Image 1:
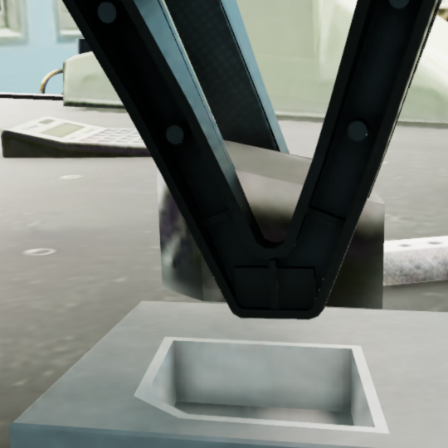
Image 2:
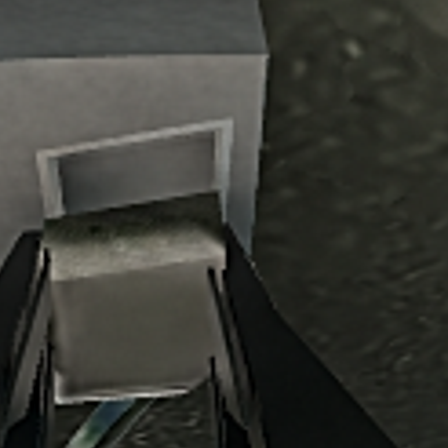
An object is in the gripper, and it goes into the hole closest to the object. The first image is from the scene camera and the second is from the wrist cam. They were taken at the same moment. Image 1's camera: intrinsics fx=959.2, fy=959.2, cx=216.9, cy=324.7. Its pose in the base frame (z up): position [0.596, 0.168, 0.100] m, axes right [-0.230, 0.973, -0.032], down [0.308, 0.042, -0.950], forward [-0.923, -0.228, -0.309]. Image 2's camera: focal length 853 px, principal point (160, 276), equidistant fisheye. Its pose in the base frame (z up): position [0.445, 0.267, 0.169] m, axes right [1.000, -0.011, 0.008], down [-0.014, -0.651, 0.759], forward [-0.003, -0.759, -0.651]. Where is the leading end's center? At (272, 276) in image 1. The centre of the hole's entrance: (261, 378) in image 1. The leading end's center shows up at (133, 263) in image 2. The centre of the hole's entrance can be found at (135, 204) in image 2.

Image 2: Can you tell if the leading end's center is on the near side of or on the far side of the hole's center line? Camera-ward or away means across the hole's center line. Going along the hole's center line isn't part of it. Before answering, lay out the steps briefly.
Image 2: leading end at (133, 263), hole at (135, 204)
Image 1: leading end at (272, 276), hole at (261, 378)
Let g be the gap along the axis, d the offset away from image 2's camera, and s the offset to the right in image 2
s ≈ -0.3 mm
In image 2 it looks 11.6 mm out along the axis: 0.7 g + 0.71 d = 11.6
In image 1 it looks 2.2 mm across the axis (right is positive): -0.97 d - 0.24 s = 2.2
Solving: g = 18.8 mm, d = -2.2 mm
Final answer: Near side
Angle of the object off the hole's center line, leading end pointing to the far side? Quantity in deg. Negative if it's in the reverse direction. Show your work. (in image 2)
Leading end at (133, 263)
20 mm back along its center line: (132, 345)
If it were straight, that would be at (132, 345)
The difference has a component of 0.0 px to the near side
At about 3.19 px/mm, that's 0.0 / 3.19 = 0.0 mm
Its rear end leans asin(0.0 / 20) = 0° that way
Final answer: 0
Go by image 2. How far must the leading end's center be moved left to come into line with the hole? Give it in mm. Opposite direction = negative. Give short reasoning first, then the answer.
Leading end at (133, 263), hole at (135, 204)
Gap along the axis ≈ 18.8 mm
Pushed straight in, it lands at (134, 197)
Its miss has a component of 1.5 px left
Scale that way ≈ 4.66 px/mm
Offset = 1.5 / 4.66 = 0.3 mm
Final answer: -0.3
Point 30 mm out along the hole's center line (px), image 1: (258, 212)
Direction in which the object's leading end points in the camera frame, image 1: [0.03, 0.95, 0.31]
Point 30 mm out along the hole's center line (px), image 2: (134, 314)
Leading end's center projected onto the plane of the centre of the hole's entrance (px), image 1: (273, 378)
